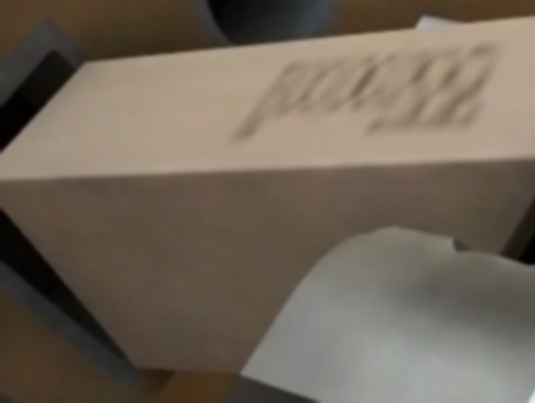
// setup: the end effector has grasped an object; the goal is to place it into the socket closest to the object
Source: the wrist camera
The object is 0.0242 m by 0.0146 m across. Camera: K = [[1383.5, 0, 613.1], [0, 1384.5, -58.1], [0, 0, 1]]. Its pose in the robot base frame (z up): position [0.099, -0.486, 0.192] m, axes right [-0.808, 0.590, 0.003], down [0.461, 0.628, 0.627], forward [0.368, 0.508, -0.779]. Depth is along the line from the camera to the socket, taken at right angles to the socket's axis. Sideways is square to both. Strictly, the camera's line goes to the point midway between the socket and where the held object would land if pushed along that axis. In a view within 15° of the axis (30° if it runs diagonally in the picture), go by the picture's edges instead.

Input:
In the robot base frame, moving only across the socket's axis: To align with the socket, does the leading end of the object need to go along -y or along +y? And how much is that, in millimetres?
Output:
1 mm -y
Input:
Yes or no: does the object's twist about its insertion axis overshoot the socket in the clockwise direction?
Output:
Yes
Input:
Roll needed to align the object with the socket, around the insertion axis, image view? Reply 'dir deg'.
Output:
ccw 8
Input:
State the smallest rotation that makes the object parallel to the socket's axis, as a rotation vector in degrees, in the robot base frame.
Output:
[2, 11, 1]
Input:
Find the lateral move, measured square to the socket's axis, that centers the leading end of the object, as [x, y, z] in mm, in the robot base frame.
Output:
[-0.1, -0.6, 0.1]
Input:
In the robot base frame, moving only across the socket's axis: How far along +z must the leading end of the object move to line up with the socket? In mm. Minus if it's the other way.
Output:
0
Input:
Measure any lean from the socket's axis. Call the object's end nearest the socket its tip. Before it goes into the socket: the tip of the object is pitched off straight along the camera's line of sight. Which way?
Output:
Toward the lens
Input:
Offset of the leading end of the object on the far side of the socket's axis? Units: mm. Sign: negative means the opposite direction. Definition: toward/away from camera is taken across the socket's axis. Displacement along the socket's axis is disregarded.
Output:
1
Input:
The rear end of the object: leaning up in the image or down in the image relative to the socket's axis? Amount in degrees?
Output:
10 deg up
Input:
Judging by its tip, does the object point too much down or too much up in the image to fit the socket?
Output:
down
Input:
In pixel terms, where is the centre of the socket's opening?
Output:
(88, 207)
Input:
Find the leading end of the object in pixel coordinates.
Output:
(110, 215)
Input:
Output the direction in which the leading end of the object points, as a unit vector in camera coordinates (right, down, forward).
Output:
[-0.86, 0.11, 0.50]
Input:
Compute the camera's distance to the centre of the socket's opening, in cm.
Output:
13.6 cm
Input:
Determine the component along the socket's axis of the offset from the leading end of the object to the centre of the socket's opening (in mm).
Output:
3
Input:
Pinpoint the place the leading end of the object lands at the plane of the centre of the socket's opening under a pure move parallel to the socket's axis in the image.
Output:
(93, 211)
